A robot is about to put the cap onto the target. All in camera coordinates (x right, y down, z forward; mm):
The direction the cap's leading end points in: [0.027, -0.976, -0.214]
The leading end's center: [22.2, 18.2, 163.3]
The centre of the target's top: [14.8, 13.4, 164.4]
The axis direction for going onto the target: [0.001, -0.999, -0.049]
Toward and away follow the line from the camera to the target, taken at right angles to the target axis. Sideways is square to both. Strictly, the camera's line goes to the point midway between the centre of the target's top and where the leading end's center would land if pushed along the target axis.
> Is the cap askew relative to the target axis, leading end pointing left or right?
Right
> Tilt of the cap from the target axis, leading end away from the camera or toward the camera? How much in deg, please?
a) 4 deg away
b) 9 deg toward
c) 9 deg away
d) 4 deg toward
b
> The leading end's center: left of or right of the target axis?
Right
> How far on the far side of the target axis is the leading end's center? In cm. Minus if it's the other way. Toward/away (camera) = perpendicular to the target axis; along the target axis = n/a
0.0
